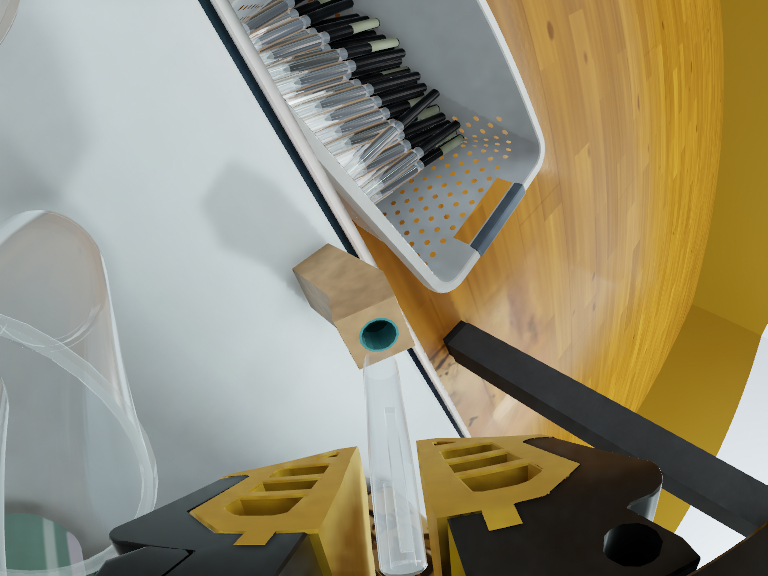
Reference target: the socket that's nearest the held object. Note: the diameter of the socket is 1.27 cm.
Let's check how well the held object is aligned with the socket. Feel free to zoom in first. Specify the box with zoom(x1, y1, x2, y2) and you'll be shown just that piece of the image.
zoom(300, 290, 470, 460)
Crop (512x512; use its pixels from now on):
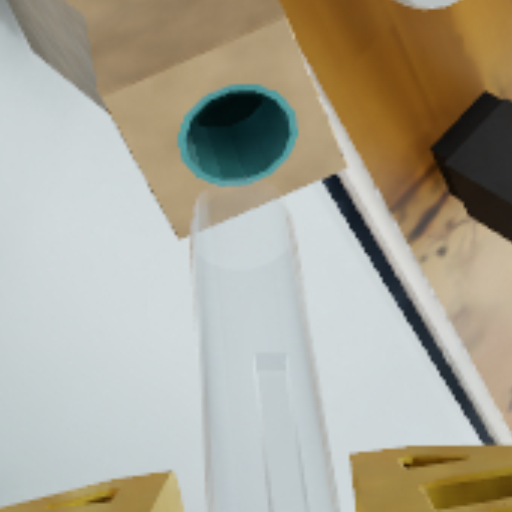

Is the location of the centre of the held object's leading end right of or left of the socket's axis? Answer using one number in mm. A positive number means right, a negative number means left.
-2.7

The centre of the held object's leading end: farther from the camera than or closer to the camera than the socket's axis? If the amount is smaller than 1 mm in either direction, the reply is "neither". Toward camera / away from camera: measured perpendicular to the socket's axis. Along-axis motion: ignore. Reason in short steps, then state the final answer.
Leading end at (240, 214), socket at (238, 136)
Gap along the axis ≈ 9.7 mm
Pushed straight in, it lands at (224, 165)
Its miss has a component of 23.2 px farther from the camera
Scale that way ≈ 6.84 px/mm
Offset = 23.2 / 6.84 = 3.4 mm
So: farther

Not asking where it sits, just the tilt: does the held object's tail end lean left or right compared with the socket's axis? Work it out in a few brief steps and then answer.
Leading end at (240, 214)
30 mm back along its center line: (263, 415)
If it were straight, that would be at (303, 402)
The difference has a component of 42.4 px left
At about 10.71 px/mm, that's 42.4 / 10.71 = 4.0 mm
Its tail end leans asin(4.0 / 30) = 8° that way, so its leading end points right
So: left

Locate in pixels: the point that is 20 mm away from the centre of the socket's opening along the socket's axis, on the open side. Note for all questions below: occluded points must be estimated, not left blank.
(275, 240)

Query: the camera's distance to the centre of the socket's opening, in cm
14.1 cm

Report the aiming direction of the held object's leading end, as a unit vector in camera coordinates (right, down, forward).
[-0.08, -0.48, 0.87]
